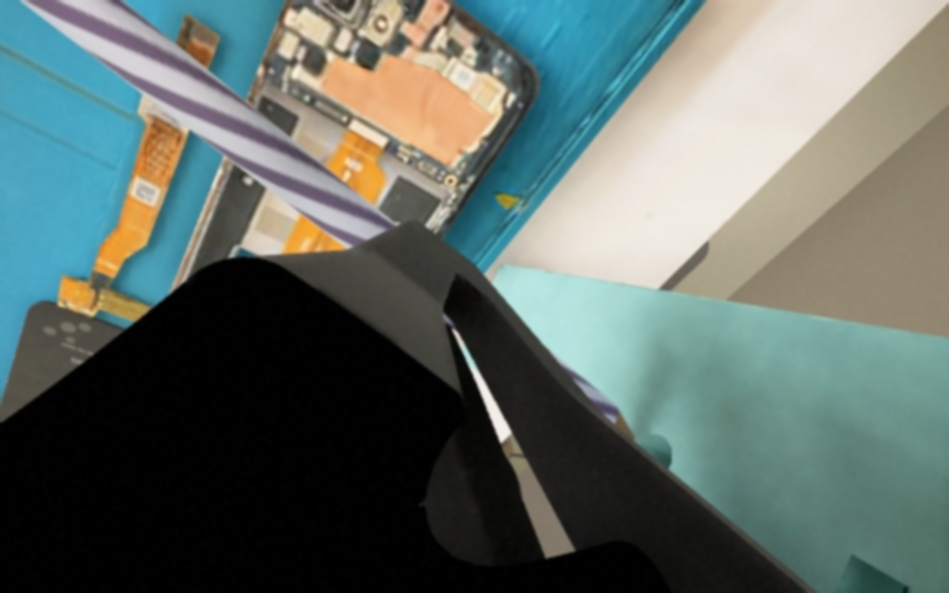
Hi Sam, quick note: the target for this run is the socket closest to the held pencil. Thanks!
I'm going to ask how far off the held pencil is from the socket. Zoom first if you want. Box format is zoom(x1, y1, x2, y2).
zoom(560, 360, 710, 510)
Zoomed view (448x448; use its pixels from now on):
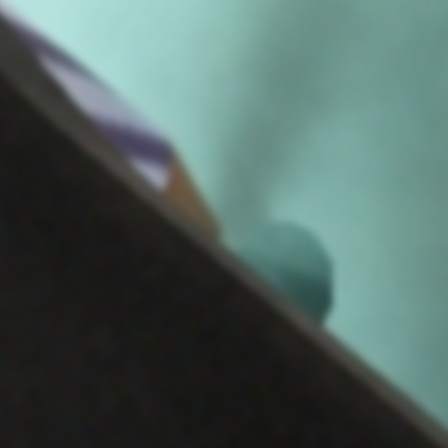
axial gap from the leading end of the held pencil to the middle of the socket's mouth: 2.9 mm
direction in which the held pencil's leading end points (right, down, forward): [0.72, 0.59, 0.37]
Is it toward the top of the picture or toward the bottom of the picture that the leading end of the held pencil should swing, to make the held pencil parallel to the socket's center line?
up
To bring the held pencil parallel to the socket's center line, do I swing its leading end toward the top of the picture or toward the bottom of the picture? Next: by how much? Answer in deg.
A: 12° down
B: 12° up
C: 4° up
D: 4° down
B
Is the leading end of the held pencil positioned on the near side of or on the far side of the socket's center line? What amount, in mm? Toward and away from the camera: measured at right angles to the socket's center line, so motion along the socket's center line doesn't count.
4.3 mm to the far side
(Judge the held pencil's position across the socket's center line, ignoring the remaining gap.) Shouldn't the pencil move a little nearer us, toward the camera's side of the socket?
Yes
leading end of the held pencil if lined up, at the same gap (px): (244, 276)
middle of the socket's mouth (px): (275, 289)
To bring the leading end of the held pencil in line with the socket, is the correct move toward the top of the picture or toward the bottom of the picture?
down
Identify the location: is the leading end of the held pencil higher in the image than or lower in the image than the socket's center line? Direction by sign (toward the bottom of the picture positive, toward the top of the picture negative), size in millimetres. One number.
-1.3
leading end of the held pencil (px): (203, 238)
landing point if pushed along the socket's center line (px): (234, 251)
